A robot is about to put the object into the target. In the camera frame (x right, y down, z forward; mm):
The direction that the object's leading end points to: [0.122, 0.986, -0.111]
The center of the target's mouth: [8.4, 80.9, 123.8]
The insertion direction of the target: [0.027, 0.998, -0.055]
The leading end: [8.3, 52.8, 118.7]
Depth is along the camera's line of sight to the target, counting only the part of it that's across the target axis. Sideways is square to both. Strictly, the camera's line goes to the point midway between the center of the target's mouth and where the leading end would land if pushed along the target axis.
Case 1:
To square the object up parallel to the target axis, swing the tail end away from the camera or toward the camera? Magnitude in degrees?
3 degrees toward

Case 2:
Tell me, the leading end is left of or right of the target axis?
Right

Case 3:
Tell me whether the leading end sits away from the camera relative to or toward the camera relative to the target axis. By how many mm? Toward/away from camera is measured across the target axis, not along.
7 mm toward
